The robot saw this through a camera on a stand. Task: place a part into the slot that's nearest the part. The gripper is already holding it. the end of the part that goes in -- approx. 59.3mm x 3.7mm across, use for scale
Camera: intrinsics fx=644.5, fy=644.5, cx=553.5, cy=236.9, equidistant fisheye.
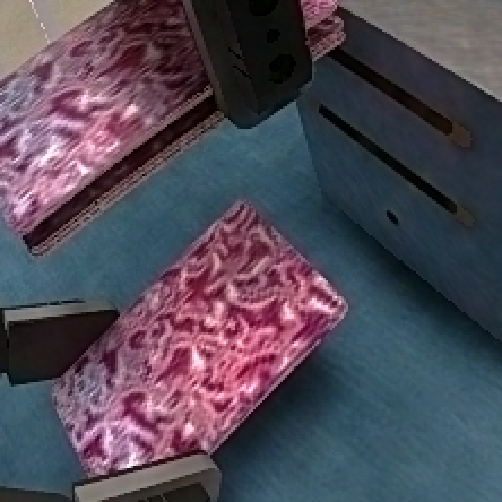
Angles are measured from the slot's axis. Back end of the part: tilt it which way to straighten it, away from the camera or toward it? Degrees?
Toward the camera, 9°
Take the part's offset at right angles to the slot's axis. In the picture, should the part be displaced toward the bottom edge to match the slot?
No
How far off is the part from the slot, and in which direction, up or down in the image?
5.4 mm down
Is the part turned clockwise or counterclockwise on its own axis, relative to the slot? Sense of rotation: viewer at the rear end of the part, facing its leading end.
Counterclockwise
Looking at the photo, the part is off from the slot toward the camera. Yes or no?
No
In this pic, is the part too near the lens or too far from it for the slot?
Too far
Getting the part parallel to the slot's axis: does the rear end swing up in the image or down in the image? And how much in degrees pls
Up, 4°
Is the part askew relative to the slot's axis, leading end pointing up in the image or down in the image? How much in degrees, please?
Up, 4°
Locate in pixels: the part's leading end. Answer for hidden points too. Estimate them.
(291, 246)
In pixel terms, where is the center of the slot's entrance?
(380, 154)
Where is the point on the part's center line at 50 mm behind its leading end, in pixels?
(164, 370)
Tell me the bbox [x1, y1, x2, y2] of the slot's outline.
[319, 104, 457, 213]
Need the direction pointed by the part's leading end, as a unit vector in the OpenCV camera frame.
[0.66, -0.67, 0.35]
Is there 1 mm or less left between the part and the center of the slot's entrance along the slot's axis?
No
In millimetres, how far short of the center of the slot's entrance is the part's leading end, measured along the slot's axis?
34.2 mm
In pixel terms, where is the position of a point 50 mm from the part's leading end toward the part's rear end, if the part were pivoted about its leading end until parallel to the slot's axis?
(151, 362)
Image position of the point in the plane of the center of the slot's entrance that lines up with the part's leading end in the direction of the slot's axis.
(383, 176)
